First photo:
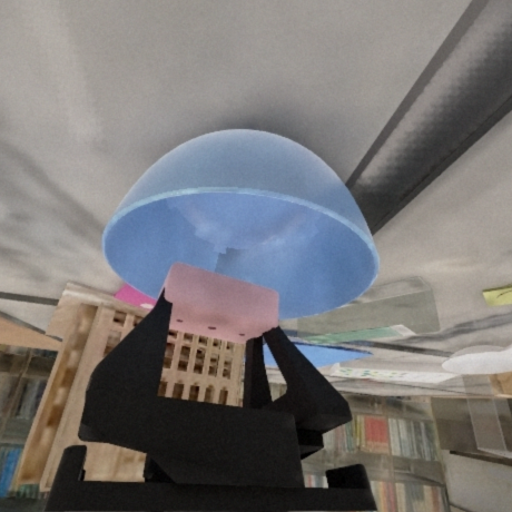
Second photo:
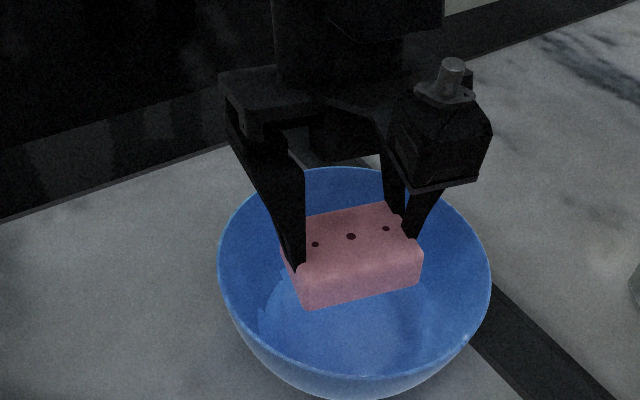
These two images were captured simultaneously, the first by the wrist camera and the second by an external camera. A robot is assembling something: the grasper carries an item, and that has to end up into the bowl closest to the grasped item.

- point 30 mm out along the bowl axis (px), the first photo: [230, 332]
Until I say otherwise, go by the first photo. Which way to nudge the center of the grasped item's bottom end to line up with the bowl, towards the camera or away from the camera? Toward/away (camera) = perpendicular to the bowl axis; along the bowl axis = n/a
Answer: towards
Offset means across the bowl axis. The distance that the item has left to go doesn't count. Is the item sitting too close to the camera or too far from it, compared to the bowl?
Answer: Too far
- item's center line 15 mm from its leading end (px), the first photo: [213, 312]
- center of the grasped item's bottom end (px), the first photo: [216, 290]
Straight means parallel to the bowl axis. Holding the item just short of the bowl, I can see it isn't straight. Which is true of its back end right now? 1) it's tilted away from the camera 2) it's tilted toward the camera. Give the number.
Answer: 2
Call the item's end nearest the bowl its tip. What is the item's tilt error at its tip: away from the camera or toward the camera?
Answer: The tip is off by 3.5° away from the camera.
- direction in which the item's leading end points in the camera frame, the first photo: [0.10, -0.90, 0.42]
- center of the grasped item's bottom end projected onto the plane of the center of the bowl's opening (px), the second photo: [347, 273]
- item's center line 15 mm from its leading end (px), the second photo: [349, 249]
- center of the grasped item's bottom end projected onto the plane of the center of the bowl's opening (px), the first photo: [217, 285]
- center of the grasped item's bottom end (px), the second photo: [347, 269]
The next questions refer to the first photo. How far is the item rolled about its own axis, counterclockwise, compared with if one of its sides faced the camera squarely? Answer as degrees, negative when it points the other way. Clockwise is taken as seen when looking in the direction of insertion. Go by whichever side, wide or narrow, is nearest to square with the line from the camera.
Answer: -17.4
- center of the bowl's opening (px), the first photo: [235, 282]
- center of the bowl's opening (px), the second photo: [354, 256]
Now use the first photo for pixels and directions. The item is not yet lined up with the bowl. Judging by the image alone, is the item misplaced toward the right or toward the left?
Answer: Toward the left
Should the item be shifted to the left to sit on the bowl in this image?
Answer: No
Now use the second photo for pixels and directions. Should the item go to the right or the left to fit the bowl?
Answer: It should go to the right.
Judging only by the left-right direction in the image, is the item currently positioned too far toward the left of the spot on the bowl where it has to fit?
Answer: Yes
